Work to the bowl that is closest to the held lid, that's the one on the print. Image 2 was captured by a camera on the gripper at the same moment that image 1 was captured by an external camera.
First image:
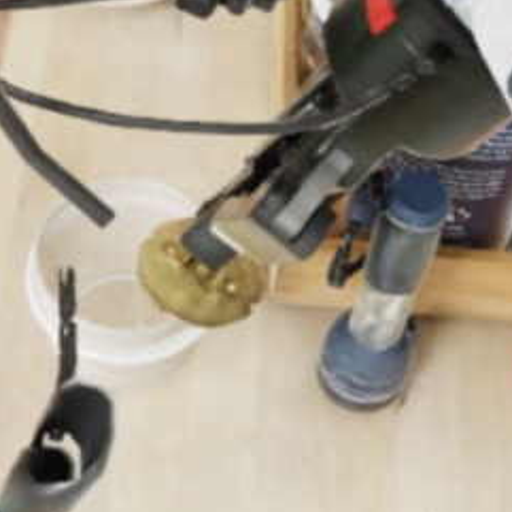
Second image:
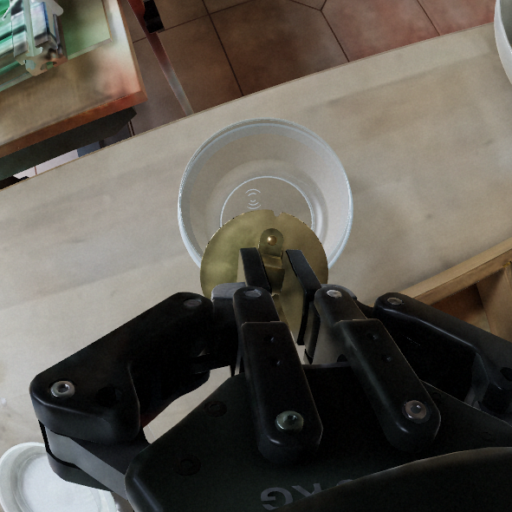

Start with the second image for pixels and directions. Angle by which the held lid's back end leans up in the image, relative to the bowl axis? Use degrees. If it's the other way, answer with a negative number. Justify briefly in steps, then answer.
Lower end at (264, 274)
30 mm back along its center line: (269, 281)
If it were straight, that would be at (262, 270)
The difference has a component of 11.4 px down in the image
At about 2.54 px/mm, that's 11.4 / 2.54 = 4.5 mm
Its back end leans asin(4.5 / 30) = 9° that way, so its lower end points up in the image
Answer: -9
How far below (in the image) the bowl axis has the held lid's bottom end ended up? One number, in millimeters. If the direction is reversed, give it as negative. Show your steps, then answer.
Lower end at (264, 274), bowl at (264, 198)
Gap along the axis ≈ 5.8 mm
Pushed straight in, it lands at (264, 274)
Its miss has a component of 76.1 px down in the image
Scale that way ≈ 2.07 px/mm
Offset = 76.1 / 2.07 = 36.8 mm
Answer: +36.8
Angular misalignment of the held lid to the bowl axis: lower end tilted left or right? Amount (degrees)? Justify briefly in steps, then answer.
Lower end at (264, 274)
30 mm back along its center line: (269, 281)
If it were straight, that would be at (262, 270)
The difference has a component of 6.2 px right
At about 2.54 px/mm, that's 6.2 / 2.54 = 2.4 mm
Its back end leans asin(2.4 / 30) = 5° that way, so its lower end points left
Answer: Left, 5°
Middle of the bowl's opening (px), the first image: (126, 252)
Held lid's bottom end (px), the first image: (200, 272)
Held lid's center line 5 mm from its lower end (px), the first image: (203, 266)
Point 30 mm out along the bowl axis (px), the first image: (127, 213)
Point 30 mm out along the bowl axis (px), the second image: (262, 182)
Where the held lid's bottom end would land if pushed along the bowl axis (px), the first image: (200, 279)
